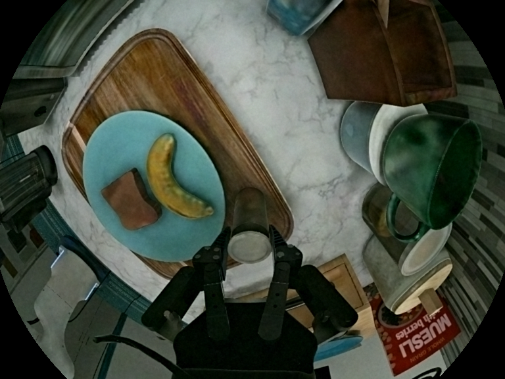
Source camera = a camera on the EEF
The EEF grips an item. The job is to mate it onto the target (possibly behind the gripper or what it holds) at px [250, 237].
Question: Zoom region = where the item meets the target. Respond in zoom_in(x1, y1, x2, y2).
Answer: zoom_in(200, 190, 300, 290)
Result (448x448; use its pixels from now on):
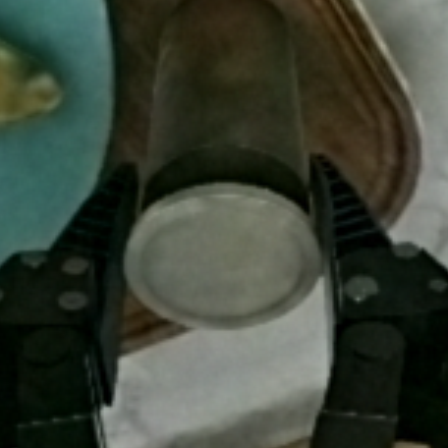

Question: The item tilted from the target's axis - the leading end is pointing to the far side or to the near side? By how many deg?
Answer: Near side, 2°
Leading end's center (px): (223, 253)
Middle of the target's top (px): (225, 211)
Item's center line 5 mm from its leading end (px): (223, 270)
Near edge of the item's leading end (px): (223, 180)
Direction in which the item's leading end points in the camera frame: [-0.01, -0.47, 0.88]
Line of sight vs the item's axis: 46°
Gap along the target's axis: 13.3 mm
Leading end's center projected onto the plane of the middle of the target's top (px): (223, 213)
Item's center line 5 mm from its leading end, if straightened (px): (223, 270)
